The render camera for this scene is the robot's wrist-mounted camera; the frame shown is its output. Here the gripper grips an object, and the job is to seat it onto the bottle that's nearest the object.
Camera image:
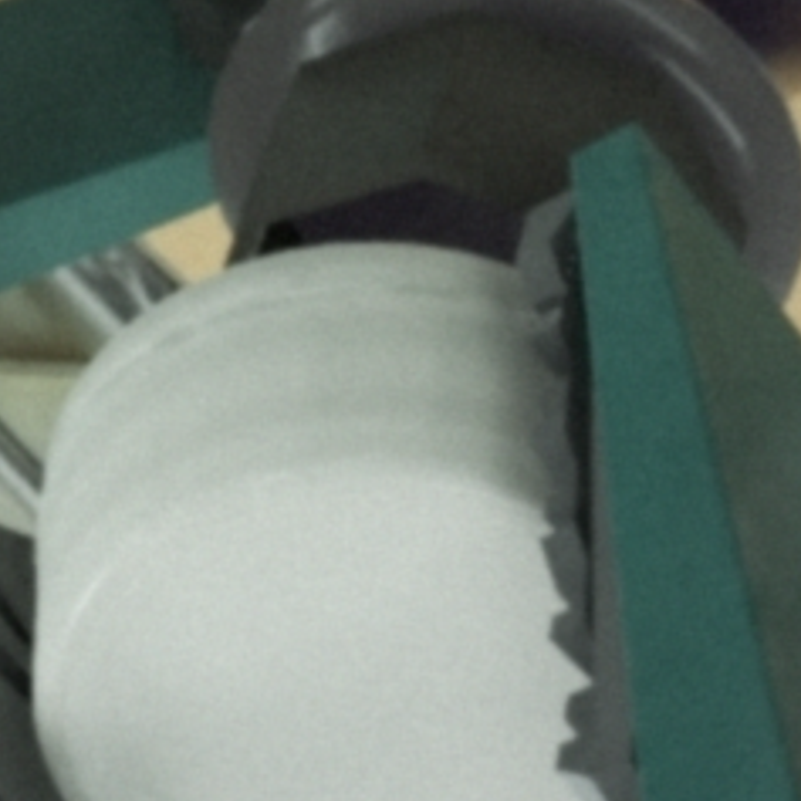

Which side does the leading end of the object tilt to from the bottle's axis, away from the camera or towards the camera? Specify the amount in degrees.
Away, 7 degrees
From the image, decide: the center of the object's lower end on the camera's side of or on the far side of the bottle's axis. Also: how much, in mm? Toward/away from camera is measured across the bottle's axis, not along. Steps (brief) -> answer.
Leading end at x=365, y=492, bottle at x=448, y=366
Gap along the axis ≈ 12.2 mm
Pushed straight on, it lands at x=412, y=352
Its miss has a component of 1.5 px towards the camera
Scale that way ≈ 12.0 px/mm
Offset = 1.5 / 12.0 = 0.1 mm
Final answer: Camera's side, 0.1 mm
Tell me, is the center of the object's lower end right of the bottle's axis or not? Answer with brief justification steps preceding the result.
Leading end at x=365, y=492, bottle at x=448, y=366
Gap along the axis ≈ 12.2 mm
Pushed straight on, it lands at x=412, y=352
Its miss has a component of 38.5 px left
Scale that way ≈ 16.77 px/mm
Offset = 38.5 / 16.77 = 2.3 mm
Final answer: No
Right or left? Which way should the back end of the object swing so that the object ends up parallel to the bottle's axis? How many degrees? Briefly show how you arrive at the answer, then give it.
Leading end at x=365, y=492
10 mm back along its center line: x=370, y=613
If it were straight, that would be at x=323, y=616
The difference has a component of 43.9 px right
At about 18.29 px/mm, that's 43.9 / 18.29 = 2.4 mm
Its back end leans asin(2.4 / 10) = 14° that way, so its leading end points left
Final answer: Left, 14 degrees
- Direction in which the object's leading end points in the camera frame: [0.05, -0.59, 0.80]
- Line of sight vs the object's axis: 41 degrees
